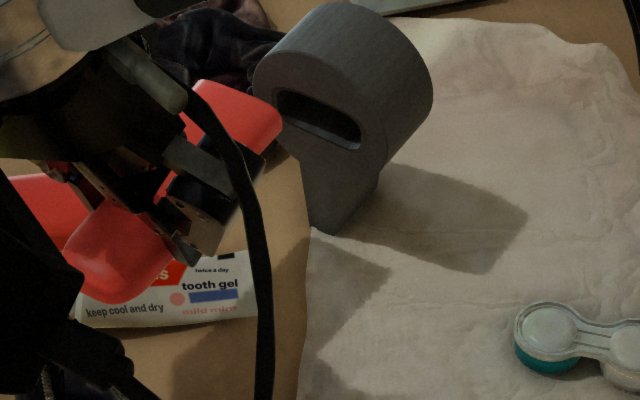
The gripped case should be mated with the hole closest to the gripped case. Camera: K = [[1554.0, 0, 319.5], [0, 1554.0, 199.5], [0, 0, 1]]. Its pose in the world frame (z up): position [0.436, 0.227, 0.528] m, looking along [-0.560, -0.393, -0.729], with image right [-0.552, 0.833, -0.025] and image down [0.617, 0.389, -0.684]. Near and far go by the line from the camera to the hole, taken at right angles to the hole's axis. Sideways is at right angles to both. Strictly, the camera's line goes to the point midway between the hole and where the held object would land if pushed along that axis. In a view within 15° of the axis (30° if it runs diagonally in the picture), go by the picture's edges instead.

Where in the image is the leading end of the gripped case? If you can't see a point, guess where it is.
(239, 104)
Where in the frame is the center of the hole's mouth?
(318, 118)
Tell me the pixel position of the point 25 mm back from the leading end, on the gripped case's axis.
(205, 144)
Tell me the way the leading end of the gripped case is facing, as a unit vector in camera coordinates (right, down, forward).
[0.53, -0.69, 0.50]
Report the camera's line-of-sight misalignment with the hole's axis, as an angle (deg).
54
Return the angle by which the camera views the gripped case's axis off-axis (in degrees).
59
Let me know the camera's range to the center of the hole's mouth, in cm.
65.6 cm
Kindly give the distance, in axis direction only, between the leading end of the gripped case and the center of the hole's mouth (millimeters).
20.4
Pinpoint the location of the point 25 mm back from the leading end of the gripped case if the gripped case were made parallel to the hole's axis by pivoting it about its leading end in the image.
(204, 140)
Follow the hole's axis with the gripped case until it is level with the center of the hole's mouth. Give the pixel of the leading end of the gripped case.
(267, 76)
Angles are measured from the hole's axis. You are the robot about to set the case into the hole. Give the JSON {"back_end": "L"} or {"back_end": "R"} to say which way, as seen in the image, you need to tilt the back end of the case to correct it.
{"back_end": "L"}
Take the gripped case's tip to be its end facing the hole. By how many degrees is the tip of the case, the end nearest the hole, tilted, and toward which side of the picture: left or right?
4° to the left
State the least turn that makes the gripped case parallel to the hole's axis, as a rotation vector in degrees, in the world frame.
[0, -5, -2]
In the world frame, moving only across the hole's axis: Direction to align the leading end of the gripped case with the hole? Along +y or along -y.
+y
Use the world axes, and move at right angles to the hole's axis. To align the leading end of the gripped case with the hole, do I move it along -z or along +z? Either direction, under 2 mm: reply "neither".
-z
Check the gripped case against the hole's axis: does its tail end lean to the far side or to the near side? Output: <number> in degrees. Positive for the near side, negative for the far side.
-4
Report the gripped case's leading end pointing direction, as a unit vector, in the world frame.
[-1.00, -0.03, 0.09]
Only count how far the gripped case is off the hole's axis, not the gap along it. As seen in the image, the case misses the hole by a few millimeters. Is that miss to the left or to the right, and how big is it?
To the left, 27.6 mm
